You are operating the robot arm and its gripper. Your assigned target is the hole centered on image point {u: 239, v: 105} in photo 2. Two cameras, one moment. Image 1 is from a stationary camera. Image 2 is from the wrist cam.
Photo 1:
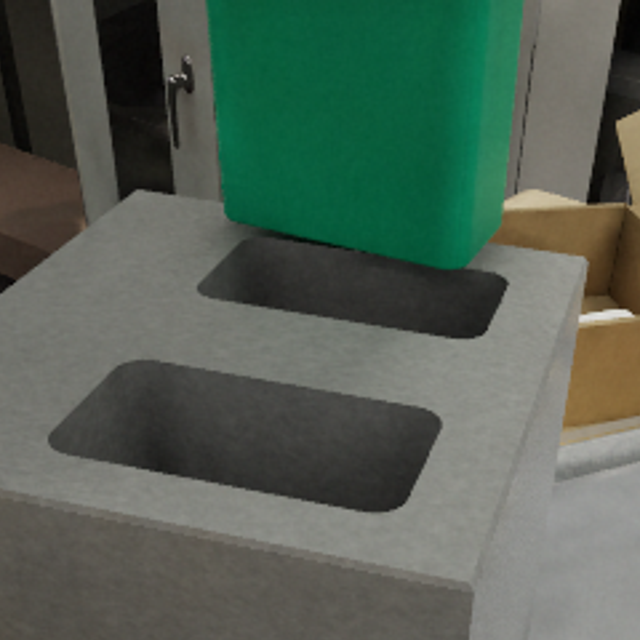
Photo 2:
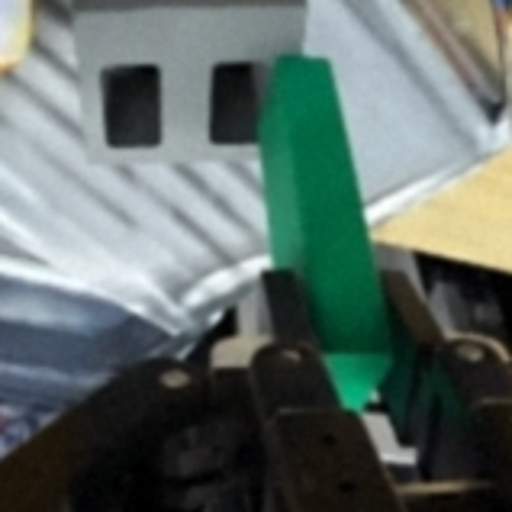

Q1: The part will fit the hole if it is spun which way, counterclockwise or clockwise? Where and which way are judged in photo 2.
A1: counterclockwise
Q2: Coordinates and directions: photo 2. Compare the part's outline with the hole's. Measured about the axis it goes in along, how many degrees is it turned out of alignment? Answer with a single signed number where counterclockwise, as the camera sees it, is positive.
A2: -7 degrees
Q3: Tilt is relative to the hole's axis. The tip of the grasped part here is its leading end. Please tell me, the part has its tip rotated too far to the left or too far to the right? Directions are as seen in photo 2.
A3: Too far to the right.
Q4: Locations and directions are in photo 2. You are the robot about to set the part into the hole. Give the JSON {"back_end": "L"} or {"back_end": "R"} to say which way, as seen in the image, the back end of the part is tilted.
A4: {"back_end": "L"}
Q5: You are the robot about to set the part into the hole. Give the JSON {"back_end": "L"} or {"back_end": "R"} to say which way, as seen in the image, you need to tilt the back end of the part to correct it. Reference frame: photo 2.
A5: {"back_end": "R"}
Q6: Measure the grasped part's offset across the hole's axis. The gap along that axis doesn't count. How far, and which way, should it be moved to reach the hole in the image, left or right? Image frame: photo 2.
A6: 14.7 mm left
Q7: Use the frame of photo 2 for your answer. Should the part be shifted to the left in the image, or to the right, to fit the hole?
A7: It should be shifted to the left.
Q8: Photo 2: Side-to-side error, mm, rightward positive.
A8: 14.7 mm
